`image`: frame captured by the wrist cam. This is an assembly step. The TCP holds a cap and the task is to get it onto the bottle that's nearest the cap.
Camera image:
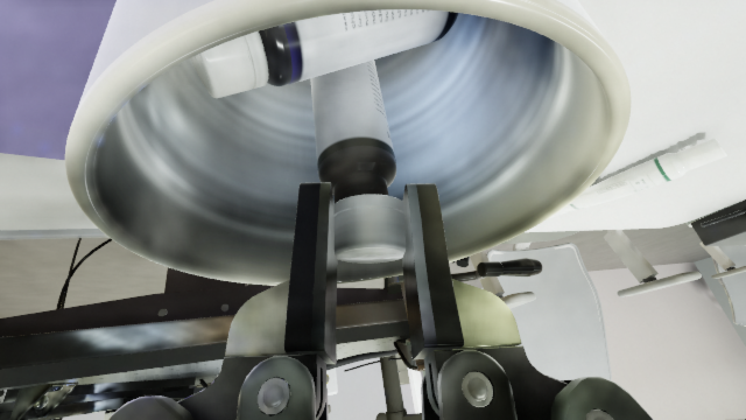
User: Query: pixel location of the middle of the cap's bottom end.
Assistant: (369, 209)

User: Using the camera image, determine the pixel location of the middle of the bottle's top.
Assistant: (362, 202)

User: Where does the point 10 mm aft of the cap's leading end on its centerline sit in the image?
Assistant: (370, 243)

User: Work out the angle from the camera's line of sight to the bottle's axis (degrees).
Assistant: 62.0 deg

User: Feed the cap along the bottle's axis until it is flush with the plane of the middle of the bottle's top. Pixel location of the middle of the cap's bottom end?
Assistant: (367, 198)

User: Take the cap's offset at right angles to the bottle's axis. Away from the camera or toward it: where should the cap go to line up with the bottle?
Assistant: Away from it

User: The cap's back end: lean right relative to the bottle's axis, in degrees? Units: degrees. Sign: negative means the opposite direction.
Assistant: -6.7

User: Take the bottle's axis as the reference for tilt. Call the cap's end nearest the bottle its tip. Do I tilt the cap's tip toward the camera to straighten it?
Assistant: No.

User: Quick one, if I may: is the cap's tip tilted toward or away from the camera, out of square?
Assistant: Toward

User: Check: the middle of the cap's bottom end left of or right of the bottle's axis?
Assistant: right

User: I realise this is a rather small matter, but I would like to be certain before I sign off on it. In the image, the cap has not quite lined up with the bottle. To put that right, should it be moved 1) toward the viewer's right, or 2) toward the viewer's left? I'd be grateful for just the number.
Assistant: 2
